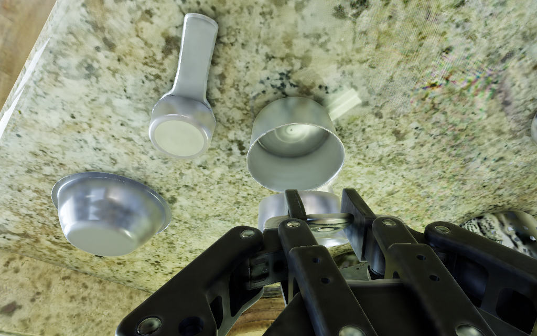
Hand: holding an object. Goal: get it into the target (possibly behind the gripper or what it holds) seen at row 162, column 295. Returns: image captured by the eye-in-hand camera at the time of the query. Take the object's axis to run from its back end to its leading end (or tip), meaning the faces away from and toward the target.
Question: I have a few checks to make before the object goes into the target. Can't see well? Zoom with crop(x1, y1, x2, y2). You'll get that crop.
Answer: crop(230, 80, 390, 240)
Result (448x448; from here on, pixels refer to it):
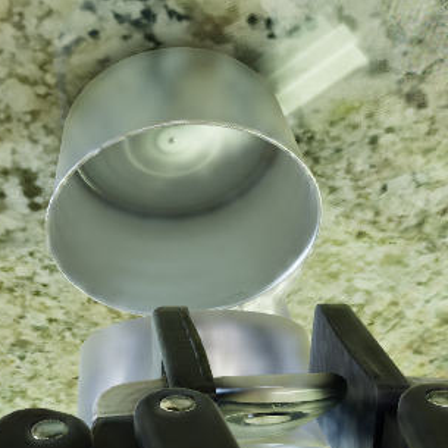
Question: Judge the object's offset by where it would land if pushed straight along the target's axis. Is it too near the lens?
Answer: No
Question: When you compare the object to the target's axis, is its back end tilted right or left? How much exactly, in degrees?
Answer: Left, 2°
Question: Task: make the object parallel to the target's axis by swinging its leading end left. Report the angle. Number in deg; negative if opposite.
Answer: 2
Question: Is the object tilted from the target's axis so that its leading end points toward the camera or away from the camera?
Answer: Toward
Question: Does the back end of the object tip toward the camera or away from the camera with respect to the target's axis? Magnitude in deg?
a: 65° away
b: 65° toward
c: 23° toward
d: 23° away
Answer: d
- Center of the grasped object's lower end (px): [192, 339]
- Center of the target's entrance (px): [183, 231]
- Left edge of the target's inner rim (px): [51, 247]
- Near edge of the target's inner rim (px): [171, 126]
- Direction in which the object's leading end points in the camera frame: [-0.04, -0.93, 0.35]
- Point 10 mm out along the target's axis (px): [186, 255]
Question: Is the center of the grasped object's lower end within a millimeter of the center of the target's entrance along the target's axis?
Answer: No
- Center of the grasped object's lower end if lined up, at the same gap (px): [194, 320]
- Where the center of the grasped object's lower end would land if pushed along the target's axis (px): [182, 251]
